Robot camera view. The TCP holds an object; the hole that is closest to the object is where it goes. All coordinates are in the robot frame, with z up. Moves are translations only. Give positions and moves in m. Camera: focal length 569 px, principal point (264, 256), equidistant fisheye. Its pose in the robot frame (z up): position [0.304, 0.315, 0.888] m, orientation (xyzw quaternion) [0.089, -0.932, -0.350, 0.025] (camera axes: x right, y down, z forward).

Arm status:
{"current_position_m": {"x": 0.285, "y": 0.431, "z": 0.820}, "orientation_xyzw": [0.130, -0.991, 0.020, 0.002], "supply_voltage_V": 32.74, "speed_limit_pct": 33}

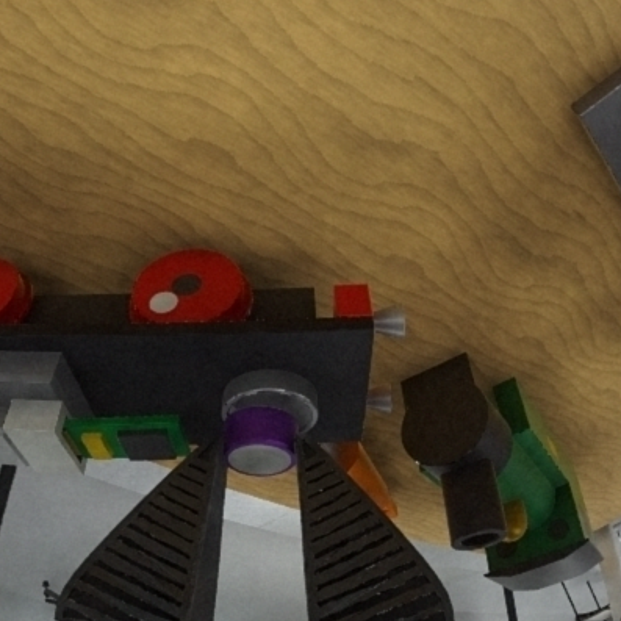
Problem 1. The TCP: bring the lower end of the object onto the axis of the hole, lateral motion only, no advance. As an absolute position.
{"x": 0.283, "y": 0.427, "z": 0.820}
